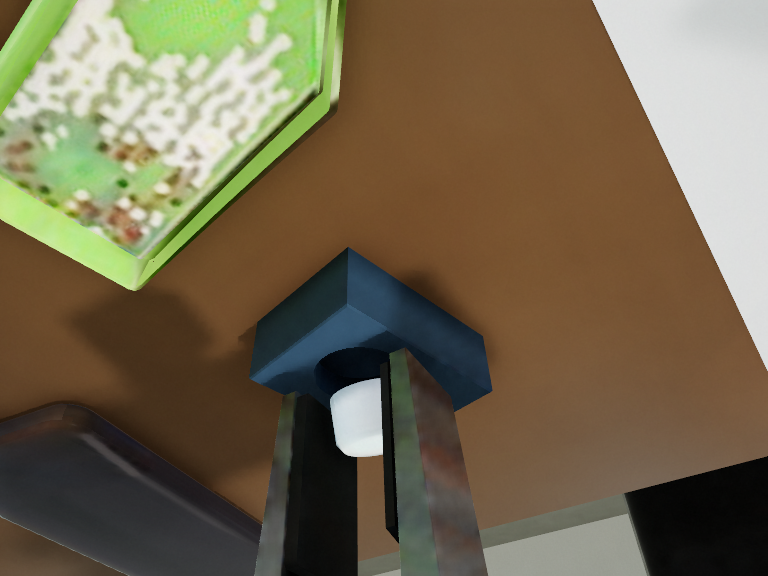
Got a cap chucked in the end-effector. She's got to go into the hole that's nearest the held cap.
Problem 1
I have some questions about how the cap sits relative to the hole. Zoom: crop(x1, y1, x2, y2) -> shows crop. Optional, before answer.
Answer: crop(280, 290, 460, 470)
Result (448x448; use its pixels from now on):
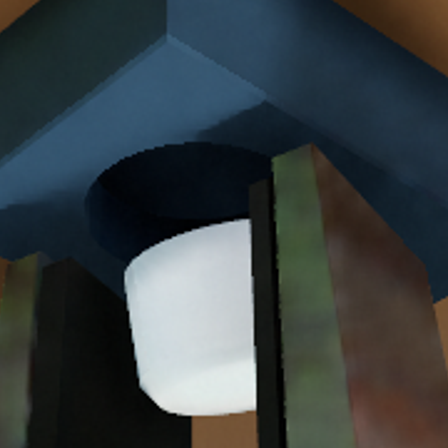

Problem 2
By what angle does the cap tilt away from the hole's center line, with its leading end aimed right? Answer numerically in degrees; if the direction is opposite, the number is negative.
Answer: -9

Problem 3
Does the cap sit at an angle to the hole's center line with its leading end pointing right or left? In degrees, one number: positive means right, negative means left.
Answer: -9

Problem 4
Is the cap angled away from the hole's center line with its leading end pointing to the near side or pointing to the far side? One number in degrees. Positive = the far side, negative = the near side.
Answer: -14
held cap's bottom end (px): (231, 260)
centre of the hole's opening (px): (197, 213)
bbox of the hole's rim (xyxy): [83, 143, 309, 276]
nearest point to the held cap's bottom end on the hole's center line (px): (197, 263)
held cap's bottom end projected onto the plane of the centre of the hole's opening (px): (230, 210)
